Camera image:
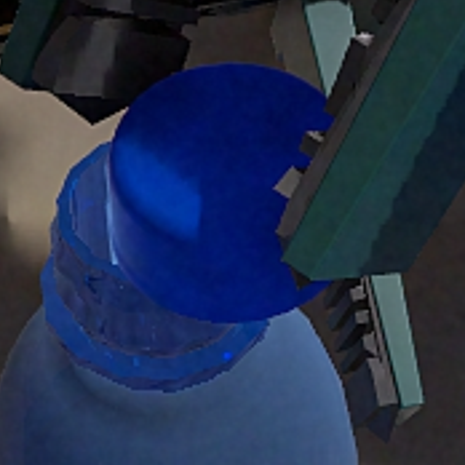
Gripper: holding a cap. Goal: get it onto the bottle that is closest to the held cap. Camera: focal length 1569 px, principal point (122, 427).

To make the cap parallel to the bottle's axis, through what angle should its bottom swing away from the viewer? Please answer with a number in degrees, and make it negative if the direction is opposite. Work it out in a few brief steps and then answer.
If it were straight, the cap would be seen about 39° from end-on
It's seen about 39° from end-on
Its top leans 39 - 39 = 0°
Final answer: 0
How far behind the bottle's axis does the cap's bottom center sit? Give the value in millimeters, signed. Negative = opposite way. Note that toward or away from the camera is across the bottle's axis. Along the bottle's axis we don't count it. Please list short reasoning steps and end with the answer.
Bottom at (231, 224), bottle at (153, 204)
Gap along the axis ≈ 1.9 mm
Pushed straight on, it lands at (231, 234)
Its miss has a component of 33.6 px toward the viewer
Scale that way ≈ 6.36 px/mm
Offset = 33.6 / 6.36 = 5.3 mm
Final answer: -5.3
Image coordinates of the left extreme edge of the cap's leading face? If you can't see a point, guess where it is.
(109, 229)
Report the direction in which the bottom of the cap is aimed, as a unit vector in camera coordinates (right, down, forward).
[0.06, 0.53, 0.84]
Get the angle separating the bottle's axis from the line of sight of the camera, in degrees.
40°
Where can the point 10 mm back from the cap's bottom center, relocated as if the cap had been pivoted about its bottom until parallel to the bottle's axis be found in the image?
(231, 169)
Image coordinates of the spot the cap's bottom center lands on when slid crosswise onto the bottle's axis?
(153, 194)
